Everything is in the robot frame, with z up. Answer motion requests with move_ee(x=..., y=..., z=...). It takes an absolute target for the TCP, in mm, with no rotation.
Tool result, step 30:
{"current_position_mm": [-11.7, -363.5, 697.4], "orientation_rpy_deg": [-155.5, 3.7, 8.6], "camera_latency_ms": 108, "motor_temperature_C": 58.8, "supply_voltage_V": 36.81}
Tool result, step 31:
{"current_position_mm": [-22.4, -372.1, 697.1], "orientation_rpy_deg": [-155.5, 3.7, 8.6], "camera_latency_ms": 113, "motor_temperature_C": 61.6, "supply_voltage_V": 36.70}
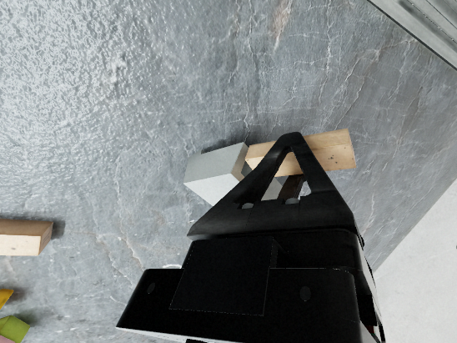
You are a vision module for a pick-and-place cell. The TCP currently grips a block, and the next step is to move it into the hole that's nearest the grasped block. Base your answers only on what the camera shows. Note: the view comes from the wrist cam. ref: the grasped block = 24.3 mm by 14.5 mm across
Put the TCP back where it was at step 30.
move_ee(x=-11.7, y=-363.5, z=697.4)
